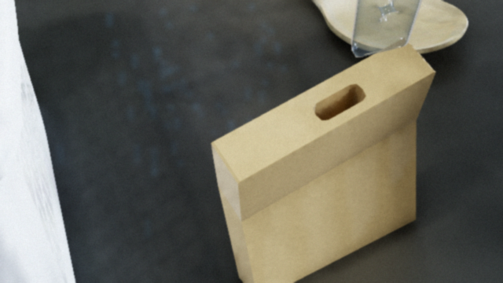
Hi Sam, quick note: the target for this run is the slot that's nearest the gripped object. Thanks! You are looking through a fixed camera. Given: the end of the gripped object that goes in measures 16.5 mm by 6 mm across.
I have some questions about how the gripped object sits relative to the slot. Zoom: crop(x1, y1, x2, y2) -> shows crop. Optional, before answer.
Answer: crop(290, 0, 480, 190)
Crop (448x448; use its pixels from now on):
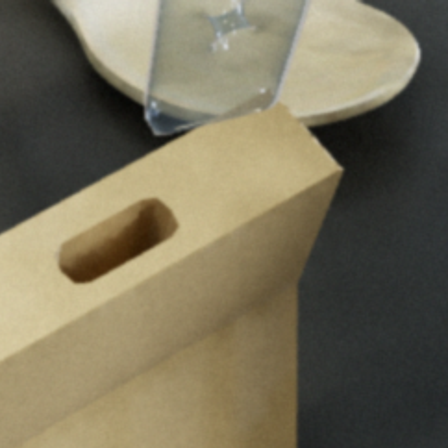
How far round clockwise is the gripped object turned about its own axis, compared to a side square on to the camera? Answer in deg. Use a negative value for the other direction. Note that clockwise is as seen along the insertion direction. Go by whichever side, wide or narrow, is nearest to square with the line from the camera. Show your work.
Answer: Across its leading end, its midline runs from (145, 123) to (272, 92)
Square to the camera, that would run from (145, 92) to (273, 123)
So it's rolled about 31° counterclockwise
So: -31
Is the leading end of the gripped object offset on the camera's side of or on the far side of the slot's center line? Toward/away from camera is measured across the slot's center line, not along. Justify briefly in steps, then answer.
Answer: Leading end at (209, 108), slot at (116, 240)
Gap along the axis ≈ 20.2 mm
Pushed straight in, it lands at (186, 198)
Its miss has a component of 54.9 px away from the camera
Scale that way ≈ 6.62 px/mm
Offset = 54.9 / 6.62 = 8.3 mm
So: Far side
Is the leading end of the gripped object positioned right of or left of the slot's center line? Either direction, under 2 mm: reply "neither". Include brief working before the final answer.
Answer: Leading end at (209, 108), slot at (116, 240)
Gap along the axis ≈ 20.2 mm
Pushed straight in, it lands at (186, 198)
Its miss has a component of 58.7 px right
Scale that way ≈ 7.83 px/mm
Offset = 58.7 / 7.83 = 7.5 mm
So: Right
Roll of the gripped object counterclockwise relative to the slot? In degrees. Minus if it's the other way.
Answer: -18
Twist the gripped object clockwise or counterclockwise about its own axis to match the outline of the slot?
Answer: Counterclockwise
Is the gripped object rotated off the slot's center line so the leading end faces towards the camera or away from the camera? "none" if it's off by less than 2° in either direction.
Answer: Away
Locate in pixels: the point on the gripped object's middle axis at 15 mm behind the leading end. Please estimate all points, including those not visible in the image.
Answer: (226, 44)
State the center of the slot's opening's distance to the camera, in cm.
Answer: 20.5 cm
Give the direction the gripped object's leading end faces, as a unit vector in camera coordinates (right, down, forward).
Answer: [0.05, 0.33, 0.94]
